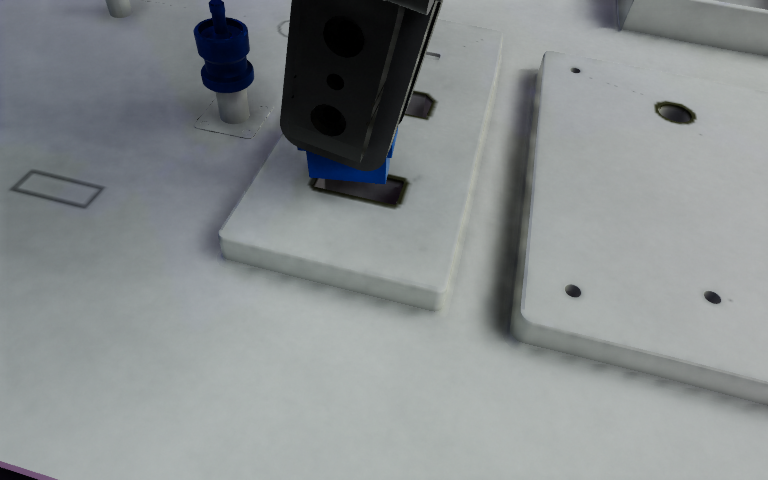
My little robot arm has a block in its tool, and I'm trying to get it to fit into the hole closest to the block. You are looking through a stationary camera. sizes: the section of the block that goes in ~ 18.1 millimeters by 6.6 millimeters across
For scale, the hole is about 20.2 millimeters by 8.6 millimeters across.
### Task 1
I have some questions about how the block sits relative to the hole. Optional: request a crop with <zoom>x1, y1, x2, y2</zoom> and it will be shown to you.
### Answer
<zoom>270, 110, 450, 290</zoom>
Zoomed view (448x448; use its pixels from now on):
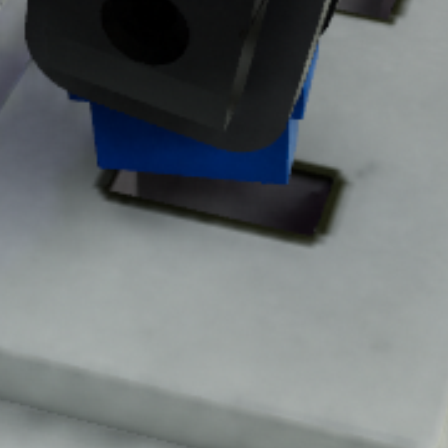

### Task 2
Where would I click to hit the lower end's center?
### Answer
(198, 155)

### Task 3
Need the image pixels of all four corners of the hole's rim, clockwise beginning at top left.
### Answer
(134, 132), (333, 176), (313, 235), (105, 188)

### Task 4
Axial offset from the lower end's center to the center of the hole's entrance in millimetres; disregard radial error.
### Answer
3.5 mm

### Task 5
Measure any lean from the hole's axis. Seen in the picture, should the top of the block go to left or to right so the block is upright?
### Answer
right

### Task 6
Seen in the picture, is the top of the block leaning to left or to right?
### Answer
left

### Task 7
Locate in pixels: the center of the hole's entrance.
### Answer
(221, 182)

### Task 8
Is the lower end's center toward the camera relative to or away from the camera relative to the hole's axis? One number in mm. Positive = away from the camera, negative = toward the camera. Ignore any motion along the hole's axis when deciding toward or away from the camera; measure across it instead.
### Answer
-0.2

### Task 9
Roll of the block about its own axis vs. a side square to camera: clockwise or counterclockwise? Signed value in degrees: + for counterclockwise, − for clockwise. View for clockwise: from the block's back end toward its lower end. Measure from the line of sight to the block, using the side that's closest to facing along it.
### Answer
-10.6

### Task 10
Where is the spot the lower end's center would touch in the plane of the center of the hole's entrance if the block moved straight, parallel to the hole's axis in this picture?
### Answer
(197, 182)

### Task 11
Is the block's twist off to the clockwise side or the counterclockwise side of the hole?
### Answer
counterclockwise

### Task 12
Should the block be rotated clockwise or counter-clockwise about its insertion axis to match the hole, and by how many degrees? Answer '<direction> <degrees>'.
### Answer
clockwise 7.1

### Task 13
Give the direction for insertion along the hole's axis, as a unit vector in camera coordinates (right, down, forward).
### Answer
[-0.07, 0.66, 0.75]

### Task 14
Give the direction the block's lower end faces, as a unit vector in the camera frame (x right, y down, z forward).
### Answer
[-0.02, 0.69, 0.72]

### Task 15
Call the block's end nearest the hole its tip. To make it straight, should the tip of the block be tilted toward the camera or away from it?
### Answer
The tip should be tilted 2.2° away from the camera.

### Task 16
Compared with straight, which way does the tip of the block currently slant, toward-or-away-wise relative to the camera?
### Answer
Toward the camera

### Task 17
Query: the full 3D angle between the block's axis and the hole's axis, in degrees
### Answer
3.6 deg
